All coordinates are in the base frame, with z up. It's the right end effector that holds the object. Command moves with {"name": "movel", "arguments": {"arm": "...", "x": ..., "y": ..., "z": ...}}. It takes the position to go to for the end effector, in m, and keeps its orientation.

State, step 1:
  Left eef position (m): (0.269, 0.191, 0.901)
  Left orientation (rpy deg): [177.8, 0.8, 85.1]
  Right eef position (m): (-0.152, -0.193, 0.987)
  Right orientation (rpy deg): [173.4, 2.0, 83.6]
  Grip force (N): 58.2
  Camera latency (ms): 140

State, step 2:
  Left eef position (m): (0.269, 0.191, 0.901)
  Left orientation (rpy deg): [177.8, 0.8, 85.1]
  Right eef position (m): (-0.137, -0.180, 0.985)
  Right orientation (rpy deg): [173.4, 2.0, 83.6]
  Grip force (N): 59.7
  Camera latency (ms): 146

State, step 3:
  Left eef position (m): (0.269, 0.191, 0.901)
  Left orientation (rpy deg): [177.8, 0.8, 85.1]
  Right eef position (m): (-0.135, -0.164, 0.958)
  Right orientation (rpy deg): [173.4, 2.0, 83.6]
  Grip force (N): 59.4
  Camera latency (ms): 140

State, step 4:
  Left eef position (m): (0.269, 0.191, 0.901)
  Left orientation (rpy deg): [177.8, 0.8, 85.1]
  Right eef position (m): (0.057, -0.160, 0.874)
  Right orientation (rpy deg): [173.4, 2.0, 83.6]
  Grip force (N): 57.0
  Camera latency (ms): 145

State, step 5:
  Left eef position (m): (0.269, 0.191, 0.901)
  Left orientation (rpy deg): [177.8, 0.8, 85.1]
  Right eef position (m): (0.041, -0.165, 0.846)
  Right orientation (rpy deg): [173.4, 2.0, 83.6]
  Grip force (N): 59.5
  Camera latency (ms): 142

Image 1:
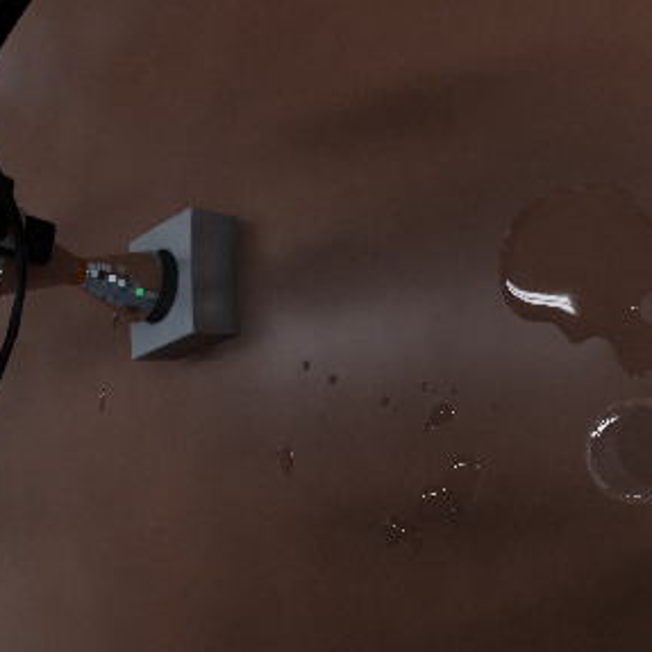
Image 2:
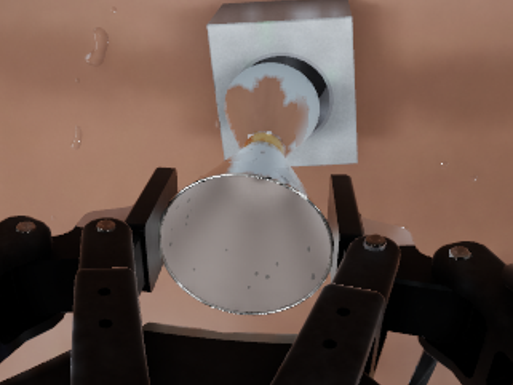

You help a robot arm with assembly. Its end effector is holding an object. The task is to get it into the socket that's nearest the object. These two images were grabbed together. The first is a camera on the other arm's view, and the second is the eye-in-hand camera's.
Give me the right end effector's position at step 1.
(-0.152, -0.193, 0.987)

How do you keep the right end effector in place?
{"name": "movel", "arguments": {"arm": "right", "x": 0.041, "y": -0.165, "z": 0.846}}
